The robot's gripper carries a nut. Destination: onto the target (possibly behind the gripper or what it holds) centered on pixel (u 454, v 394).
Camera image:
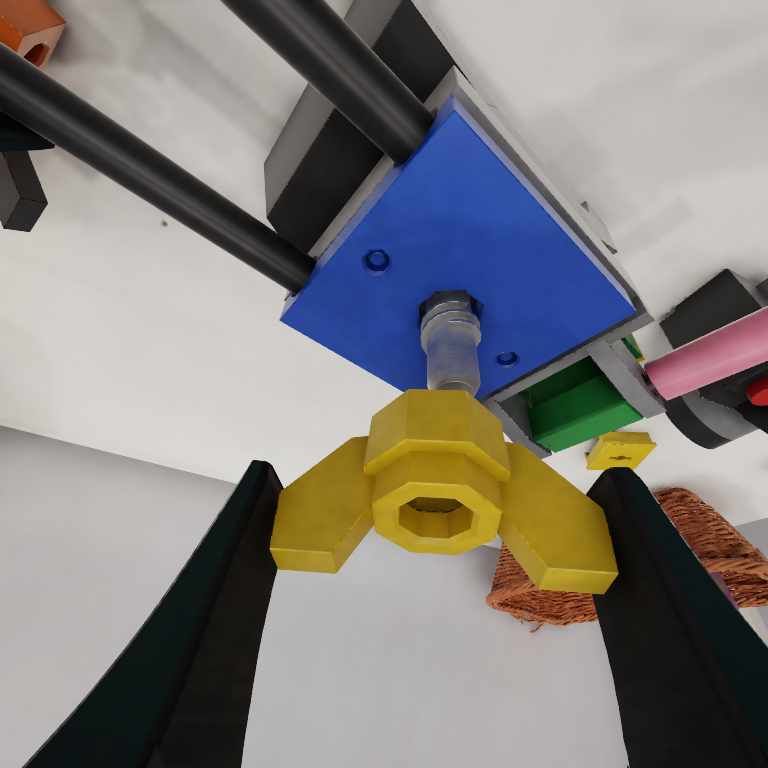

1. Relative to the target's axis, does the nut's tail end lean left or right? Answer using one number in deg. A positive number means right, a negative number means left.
0
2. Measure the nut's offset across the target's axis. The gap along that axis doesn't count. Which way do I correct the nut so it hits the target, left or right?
right
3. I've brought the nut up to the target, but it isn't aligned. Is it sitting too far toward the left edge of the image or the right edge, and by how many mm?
The left edge, 6.3 mm
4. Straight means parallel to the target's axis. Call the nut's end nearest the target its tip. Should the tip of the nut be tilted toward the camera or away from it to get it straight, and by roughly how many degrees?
Toward the camera, 12°
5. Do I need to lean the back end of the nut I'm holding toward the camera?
No.
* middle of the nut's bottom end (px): [434, 435]
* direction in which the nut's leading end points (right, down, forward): [0.09, -0.63, 0.77]
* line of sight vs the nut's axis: 46°
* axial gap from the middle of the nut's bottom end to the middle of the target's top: 14.0 mm
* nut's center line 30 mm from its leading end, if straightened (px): [437, 547]
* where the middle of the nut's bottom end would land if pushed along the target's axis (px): [433, 395]
